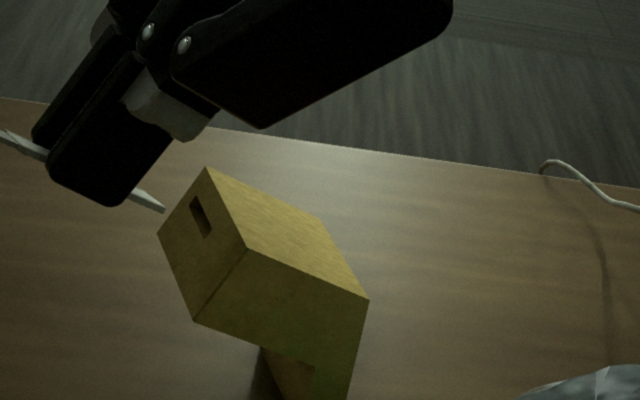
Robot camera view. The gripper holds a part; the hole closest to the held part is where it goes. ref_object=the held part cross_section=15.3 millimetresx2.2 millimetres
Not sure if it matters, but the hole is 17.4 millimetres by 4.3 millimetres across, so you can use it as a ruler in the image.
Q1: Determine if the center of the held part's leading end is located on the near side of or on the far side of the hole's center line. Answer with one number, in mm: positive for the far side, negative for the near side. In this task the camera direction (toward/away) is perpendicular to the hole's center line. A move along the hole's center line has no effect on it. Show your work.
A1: Leading end at [154, 202], hole at [200, 216]
Gap along the axis ≈ 17.1 mm
Pushed straight in, it lands at [205, 224]
Its miss has a component of 7.5 px to the near side
Scale that way ≈ 1.83 px/mm
Offset = 7.5 / 1.83 = 4.1 mm
=> -4.1
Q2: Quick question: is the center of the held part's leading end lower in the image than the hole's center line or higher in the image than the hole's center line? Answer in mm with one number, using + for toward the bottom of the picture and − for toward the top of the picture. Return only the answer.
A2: 1.4
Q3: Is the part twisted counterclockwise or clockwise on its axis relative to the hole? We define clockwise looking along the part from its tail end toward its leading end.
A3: counterclockwise
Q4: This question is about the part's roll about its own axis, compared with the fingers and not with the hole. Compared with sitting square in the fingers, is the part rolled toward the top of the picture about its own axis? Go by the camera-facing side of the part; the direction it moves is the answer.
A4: yes
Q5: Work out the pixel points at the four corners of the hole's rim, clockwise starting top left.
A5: [196, 194], [212, 228], [204, 240], [188, 205]
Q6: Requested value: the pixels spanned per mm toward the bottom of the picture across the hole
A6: 3.6
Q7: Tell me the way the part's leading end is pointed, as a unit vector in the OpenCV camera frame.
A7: [0.72, 0.35, 0.60]
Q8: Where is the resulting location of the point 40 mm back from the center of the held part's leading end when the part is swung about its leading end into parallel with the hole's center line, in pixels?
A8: [23, 146]
